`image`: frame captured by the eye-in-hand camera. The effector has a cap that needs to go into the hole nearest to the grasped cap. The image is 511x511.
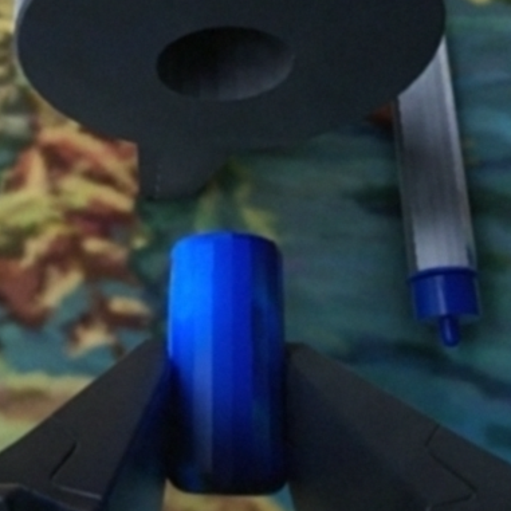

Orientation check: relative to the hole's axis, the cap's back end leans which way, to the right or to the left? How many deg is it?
left, 1°

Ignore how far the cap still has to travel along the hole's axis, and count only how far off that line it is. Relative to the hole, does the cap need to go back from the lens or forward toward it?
Forward toward the lens, 7.6 mm.

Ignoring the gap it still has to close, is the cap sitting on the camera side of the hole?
No

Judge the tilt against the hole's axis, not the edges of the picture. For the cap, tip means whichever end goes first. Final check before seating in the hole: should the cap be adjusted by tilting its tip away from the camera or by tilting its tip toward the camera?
It should be adjusted by tilting its tip 2° toward the camera.

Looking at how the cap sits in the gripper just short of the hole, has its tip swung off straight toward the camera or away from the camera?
Its tip has swung 2° away from the camera.

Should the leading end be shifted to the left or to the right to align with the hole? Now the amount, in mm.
right, 0.4 mm
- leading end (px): [226, 249]
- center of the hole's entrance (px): [223, 67]
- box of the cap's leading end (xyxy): [171, 230, 282, 265]
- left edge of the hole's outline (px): [155, 70]
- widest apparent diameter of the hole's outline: 137 px
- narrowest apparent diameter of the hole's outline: 73 px
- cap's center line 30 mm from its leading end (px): [227, 448]
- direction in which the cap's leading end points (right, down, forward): [0.03, -0.94, 0.33]
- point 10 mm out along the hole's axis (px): [225, 123]
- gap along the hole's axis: 28.2 mm
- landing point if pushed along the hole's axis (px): [222, 91]
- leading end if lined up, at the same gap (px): [228, 235]
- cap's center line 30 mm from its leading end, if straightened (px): [232, 448]
